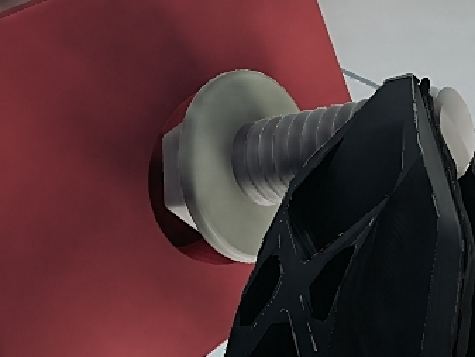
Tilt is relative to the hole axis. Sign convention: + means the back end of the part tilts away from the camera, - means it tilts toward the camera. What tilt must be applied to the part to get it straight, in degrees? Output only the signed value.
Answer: -14
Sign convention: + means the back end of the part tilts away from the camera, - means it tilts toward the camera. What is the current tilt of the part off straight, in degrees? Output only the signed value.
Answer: +14
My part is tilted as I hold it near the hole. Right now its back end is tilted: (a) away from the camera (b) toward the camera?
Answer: a
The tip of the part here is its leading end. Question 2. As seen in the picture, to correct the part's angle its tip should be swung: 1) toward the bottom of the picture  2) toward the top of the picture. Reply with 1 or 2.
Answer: 2
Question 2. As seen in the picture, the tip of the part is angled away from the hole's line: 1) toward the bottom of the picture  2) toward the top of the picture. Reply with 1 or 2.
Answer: 1
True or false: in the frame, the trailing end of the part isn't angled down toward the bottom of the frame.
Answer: True
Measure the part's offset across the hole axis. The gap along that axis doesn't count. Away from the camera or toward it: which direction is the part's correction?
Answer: Away from the camera.
